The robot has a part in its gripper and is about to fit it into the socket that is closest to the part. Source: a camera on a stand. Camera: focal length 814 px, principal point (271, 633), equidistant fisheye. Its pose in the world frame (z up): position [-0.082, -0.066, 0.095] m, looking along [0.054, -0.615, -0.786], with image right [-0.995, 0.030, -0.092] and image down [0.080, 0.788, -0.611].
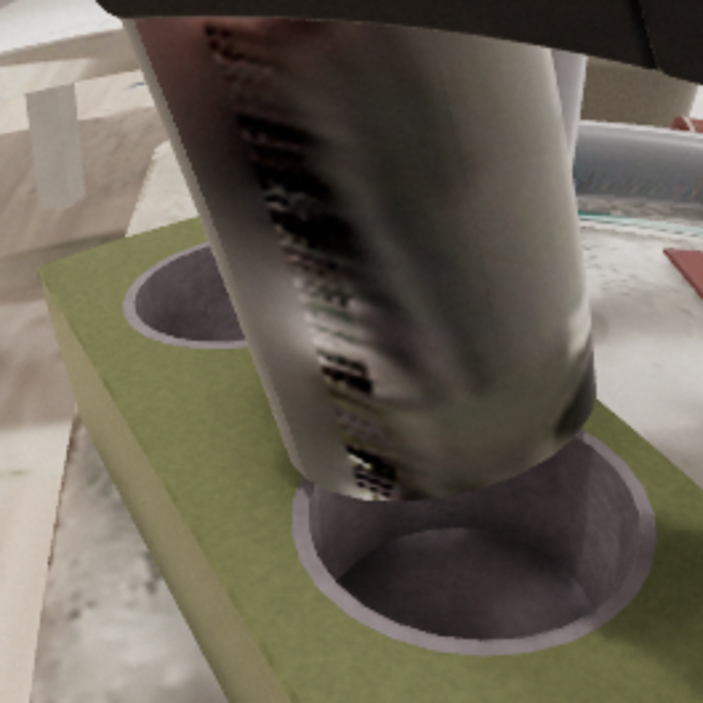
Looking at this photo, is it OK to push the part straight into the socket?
No. Swing the part's upper end 13° right and 2° closer to the camera, pivoting on its bottom. Shift the part 5.1 mm right and 7.8 mm closer to the camera. Then slide it straight in.
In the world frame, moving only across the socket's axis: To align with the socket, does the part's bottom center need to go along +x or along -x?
-x
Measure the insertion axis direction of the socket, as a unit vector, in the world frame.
[0.00, 0.00, -1.00]
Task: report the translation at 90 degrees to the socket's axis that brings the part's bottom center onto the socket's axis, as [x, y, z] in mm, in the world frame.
[-3.0, 8.8, 0.0]
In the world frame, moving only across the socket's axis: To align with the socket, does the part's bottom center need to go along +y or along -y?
+y
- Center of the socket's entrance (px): (477, 507)
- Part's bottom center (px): (439, 400)
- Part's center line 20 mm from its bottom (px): (397, 227)
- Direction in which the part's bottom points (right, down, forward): [0.30, 0.65, 0.69]
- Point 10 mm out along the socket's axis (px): (486, 432)
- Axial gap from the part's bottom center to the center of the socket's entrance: 7.7 mm
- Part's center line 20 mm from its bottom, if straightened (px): (445, 228)
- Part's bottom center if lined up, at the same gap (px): (484, 451)
